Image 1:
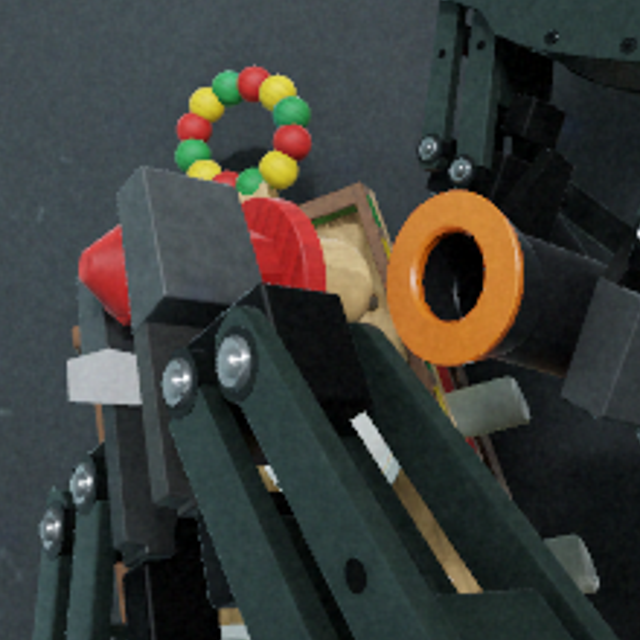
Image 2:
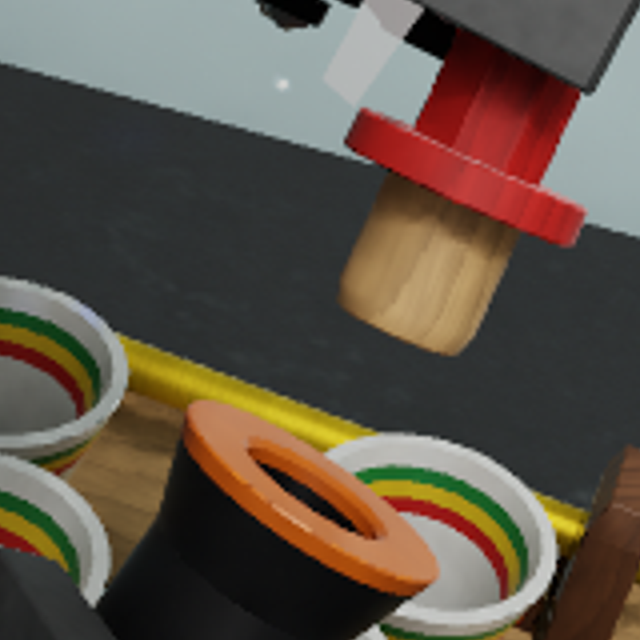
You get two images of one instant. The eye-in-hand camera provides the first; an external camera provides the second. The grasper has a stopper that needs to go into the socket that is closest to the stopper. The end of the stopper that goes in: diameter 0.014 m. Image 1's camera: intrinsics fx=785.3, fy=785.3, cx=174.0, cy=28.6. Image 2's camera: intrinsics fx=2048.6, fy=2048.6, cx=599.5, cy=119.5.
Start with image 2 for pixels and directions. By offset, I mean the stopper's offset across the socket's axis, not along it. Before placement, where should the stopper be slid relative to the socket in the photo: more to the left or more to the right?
It should be slid more to the right.

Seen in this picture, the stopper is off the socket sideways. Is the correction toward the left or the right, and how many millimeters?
Toward the right, 2.3 mm

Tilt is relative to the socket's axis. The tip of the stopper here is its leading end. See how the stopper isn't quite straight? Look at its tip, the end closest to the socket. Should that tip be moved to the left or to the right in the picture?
Left

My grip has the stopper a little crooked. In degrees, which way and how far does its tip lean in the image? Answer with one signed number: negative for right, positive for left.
-10°

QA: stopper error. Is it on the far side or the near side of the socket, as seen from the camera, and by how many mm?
Far side, 7.9 mm
